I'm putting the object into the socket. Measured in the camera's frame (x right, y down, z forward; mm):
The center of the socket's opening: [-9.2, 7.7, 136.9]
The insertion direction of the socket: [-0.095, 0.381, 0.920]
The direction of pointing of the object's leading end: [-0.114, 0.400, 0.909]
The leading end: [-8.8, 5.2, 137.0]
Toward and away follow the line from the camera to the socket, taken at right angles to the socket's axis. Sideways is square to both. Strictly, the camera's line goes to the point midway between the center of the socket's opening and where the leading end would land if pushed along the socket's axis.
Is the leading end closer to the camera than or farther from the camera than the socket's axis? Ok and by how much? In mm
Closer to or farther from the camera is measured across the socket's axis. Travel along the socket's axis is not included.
2.3 mm farther
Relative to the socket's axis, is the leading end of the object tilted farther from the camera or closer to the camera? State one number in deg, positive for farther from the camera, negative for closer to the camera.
-1
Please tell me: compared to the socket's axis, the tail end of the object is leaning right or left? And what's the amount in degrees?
1° right
